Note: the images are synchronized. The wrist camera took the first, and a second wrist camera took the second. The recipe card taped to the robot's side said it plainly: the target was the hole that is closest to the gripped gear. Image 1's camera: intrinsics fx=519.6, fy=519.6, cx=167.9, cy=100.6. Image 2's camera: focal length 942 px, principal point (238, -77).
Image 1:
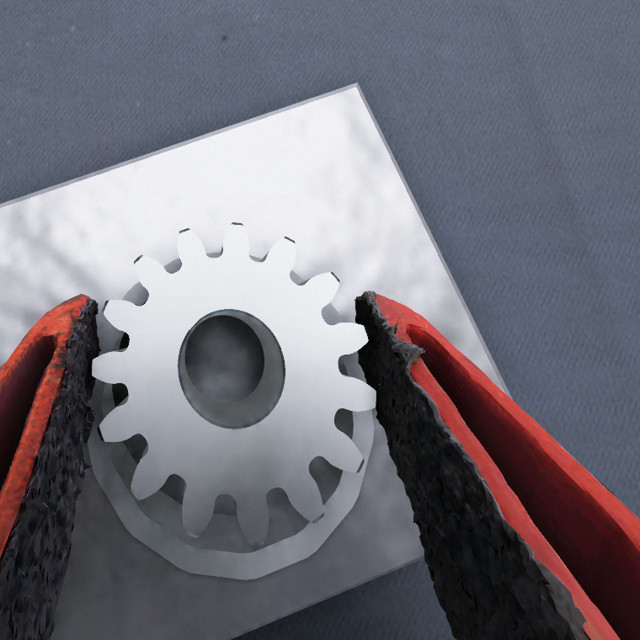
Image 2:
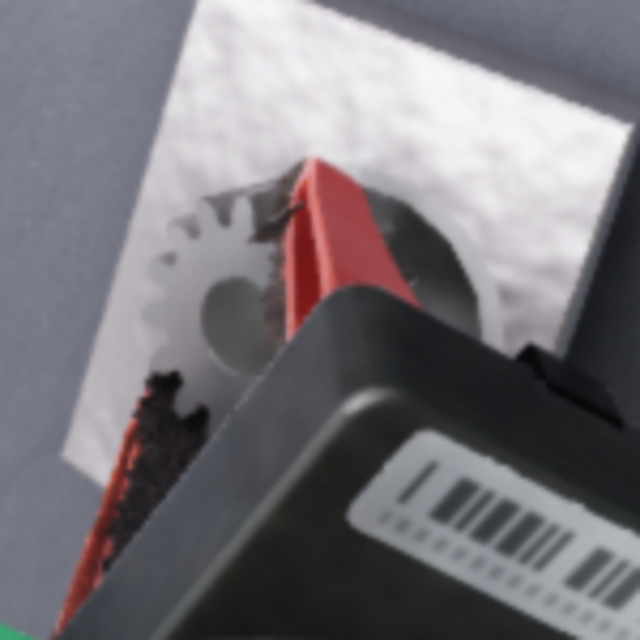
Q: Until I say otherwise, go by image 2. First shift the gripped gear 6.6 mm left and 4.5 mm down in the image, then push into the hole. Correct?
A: Not yet. That move goes the wrong way. Swing the gripped gear's rear end 5° right, pivoting on its leading end. Shift the gripped gear 6.6 mm right and 4.5 mm down in the image. Then slide it straight in.
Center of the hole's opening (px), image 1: (226, 401)
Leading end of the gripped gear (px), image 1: (224, 357)
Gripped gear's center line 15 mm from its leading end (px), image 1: (227, 362)
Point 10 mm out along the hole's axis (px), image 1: (231, 414)
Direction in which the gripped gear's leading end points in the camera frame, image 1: [0.06, 0.40, 0.91]
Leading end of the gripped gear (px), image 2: (314, 289)
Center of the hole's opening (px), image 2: (353, 315)
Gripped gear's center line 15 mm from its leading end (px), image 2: (272, 310)
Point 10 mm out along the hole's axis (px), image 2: (332, 333)
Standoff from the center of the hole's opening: 3.0 mm
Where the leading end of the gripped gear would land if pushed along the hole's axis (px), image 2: (320, 285)
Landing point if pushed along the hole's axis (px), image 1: (223, 355)
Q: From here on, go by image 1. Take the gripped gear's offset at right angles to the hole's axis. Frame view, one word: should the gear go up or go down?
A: down
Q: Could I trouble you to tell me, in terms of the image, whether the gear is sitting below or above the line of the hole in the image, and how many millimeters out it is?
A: Above, 8.0 mm
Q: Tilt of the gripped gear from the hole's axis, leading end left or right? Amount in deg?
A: 2° right
